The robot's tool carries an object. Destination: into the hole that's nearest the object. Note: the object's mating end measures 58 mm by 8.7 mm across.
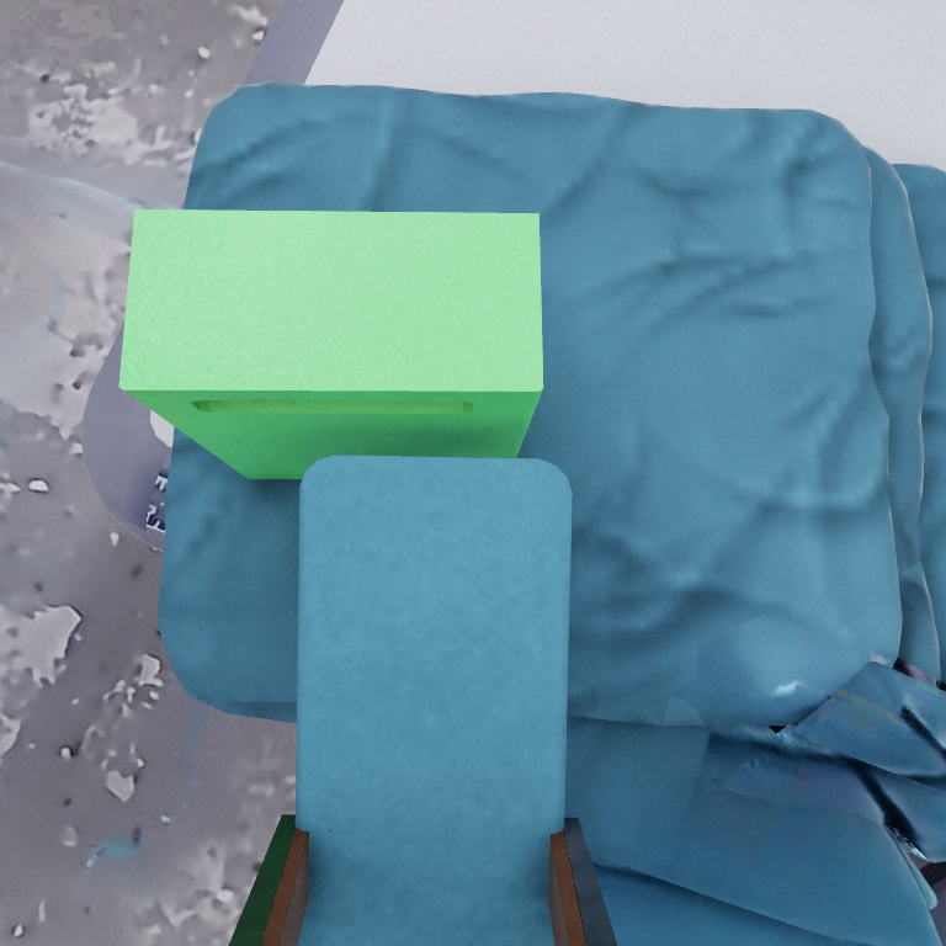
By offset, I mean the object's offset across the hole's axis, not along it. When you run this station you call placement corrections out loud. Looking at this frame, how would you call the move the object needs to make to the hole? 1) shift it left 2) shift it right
1
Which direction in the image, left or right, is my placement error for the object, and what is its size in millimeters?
Right, 22 mm
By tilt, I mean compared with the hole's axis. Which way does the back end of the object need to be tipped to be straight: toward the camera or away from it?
The back end needs to be tipped toward the camera.
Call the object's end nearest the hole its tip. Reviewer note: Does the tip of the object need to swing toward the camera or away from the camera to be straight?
The tip needs to swing 13° away from the camera.
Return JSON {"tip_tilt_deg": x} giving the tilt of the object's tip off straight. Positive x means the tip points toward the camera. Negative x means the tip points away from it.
{"tip_tilt_deg": 13}
